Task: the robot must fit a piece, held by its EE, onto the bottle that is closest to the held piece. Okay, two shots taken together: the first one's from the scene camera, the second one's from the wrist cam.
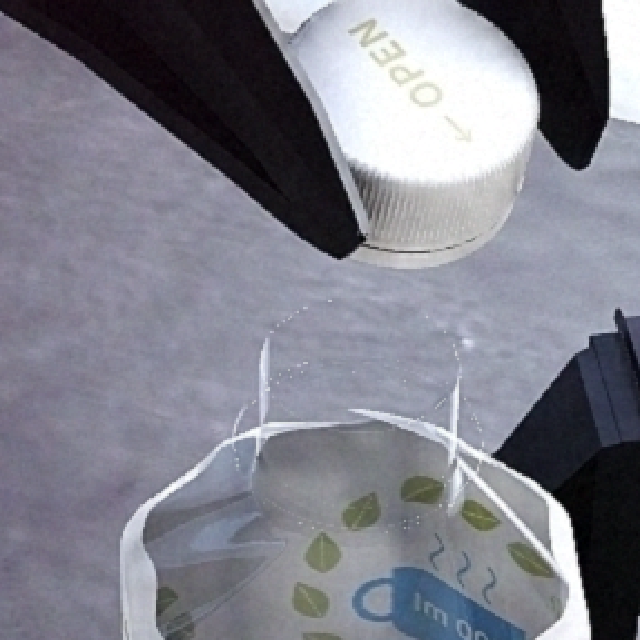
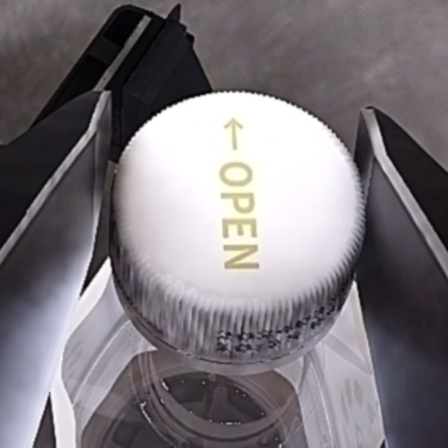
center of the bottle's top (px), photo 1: (360, 363)
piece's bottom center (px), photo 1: (390, 166)
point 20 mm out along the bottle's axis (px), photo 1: (364, 239)
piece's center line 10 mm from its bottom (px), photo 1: (404, 112)
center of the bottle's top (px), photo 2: (231, 334)
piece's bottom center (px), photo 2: (231, 257)
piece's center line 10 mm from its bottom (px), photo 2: (237, 214)
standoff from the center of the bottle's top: 31.9 mm
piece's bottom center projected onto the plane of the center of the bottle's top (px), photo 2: (219, 318)
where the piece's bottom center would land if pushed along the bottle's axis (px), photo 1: (383, 367)
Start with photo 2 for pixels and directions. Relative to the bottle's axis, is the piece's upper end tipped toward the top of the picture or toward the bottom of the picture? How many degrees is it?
14° up
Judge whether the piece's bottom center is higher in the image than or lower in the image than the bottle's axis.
higher
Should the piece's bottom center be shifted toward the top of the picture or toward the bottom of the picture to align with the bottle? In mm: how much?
2.2 mm down
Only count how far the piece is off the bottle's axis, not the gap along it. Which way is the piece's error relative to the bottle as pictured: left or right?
Left
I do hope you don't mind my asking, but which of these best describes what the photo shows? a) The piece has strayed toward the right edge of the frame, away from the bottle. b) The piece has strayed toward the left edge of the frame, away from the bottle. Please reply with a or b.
b
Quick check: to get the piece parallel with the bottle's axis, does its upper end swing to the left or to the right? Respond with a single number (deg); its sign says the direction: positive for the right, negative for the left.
-1
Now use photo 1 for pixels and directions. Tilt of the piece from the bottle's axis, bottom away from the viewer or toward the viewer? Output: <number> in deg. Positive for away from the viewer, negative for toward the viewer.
11
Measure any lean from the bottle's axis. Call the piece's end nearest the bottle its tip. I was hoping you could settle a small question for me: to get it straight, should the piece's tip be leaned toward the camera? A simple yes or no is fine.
Yes
